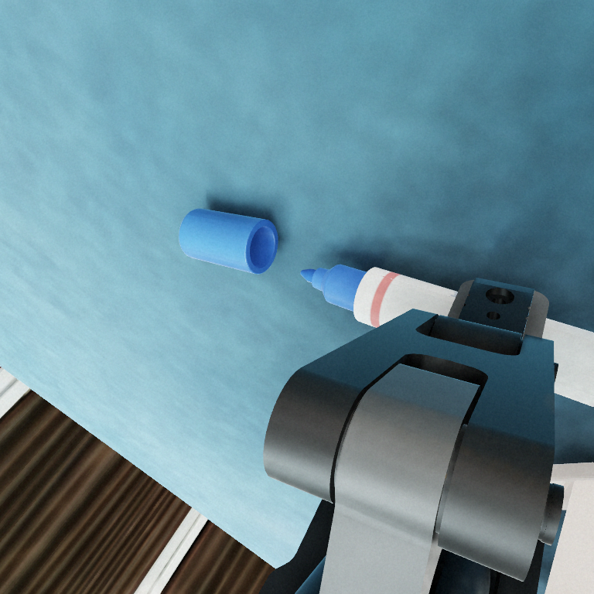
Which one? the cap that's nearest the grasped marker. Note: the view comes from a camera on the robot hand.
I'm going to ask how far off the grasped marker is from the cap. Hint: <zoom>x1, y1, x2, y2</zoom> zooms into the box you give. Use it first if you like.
<zoom>220, 170, 420, 370</zoom>
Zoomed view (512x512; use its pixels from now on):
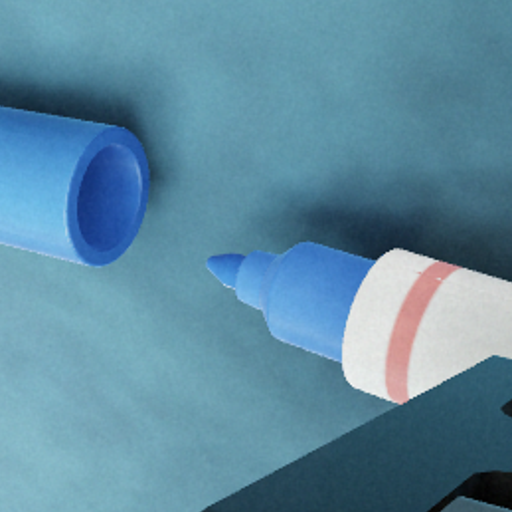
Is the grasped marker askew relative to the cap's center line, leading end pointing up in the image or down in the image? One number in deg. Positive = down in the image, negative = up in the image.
-5
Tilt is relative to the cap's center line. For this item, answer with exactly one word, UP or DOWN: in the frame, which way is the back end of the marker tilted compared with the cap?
DOWN
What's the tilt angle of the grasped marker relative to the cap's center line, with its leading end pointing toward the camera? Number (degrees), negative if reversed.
-1
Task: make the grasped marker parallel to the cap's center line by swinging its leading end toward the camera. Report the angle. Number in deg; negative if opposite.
1
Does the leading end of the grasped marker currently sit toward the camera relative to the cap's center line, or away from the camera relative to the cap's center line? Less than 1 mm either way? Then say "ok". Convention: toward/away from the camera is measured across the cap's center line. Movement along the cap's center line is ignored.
away
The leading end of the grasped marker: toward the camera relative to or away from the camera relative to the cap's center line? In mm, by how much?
6.8 mm away
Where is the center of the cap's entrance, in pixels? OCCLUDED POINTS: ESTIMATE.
(110, 197)
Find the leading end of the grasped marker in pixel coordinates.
(208, 262)
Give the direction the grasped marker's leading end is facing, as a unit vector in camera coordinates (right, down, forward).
[-0.81, -0.30, 0.50]
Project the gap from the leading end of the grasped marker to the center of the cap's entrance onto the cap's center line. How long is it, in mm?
13.0 mm
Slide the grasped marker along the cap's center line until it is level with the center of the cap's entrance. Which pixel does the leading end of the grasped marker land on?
(129, 243)
